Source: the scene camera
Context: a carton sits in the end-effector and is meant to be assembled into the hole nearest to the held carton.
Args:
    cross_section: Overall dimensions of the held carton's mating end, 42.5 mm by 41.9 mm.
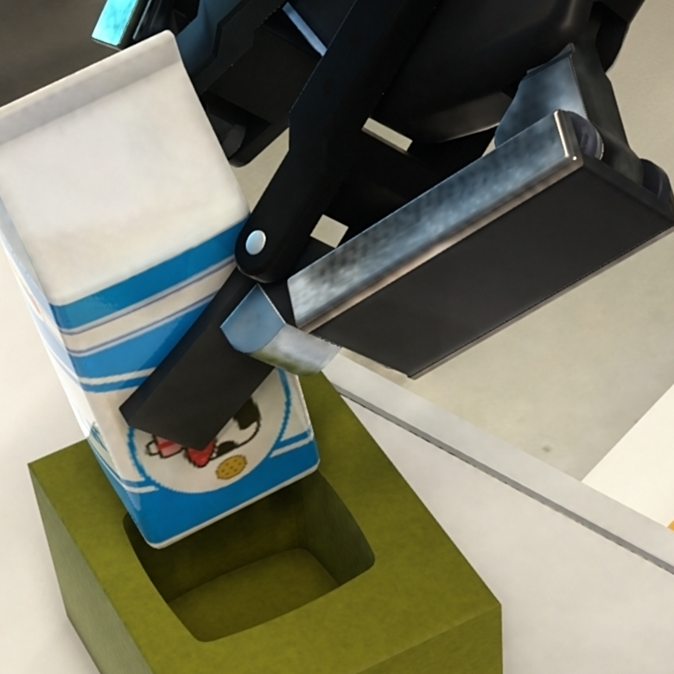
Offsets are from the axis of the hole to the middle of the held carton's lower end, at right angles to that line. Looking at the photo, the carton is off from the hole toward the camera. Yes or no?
No

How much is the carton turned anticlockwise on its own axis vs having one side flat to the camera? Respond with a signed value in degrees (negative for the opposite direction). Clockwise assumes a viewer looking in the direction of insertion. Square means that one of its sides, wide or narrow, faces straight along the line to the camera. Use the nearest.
+10

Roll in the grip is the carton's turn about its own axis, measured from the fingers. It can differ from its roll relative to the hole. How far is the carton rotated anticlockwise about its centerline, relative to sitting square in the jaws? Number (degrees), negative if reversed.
0

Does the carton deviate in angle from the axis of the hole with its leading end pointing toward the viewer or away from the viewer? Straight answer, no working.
Away

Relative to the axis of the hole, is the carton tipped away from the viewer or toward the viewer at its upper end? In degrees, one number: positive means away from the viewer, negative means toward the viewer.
-4

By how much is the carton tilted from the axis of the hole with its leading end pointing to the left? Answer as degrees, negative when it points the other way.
-6

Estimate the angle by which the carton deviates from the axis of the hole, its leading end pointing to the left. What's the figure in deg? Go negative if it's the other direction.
-6

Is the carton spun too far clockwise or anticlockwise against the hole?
clockwise
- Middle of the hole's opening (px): x=247, y=539
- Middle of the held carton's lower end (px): x=202, y=451
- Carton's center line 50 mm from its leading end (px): x=147, y=294
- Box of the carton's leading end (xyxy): [84, 353, 325, 556]
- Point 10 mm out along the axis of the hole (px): x=242, y=507
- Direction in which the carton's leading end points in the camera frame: [0.17, 0.61, 0.77]
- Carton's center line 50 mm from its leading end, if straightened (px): x=173, y=277
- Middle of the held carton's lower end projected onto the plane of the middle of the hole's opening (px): x=205, y=466
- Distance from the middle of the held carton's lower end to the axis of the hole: 22.8 mm
